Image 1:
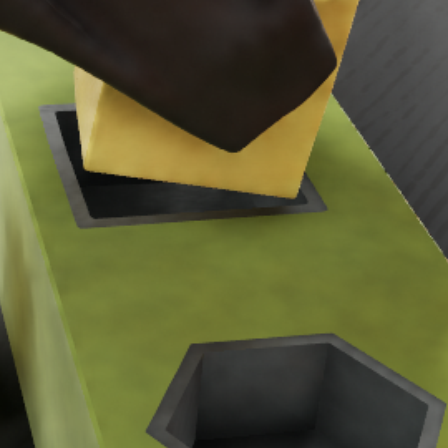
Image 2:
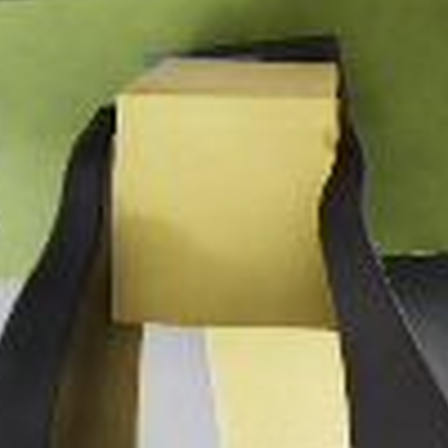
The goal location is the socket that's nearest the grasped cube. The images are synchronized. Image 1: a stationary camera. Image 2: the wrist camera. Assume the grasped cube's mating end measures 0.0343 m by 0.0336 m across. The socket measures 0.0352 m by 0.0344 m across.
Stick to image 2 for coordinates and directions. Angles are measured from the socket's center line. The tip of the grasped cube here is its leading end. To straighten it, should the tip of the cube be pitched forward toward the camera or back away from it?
The tip should be pitched forward toward the camera.
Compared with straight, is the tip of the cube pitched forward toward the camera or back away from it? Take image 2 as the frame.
The tip is pitched back away from the camera.
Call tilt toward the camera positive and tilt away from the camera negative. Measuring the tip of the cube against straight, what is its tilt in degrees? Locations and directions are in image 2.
-8°
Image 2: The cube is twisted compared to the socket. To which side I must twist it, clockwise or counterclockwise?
Counterclockwise
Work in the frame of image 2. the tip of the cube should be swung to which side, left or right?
left
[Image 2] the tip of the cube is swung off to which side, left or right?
right
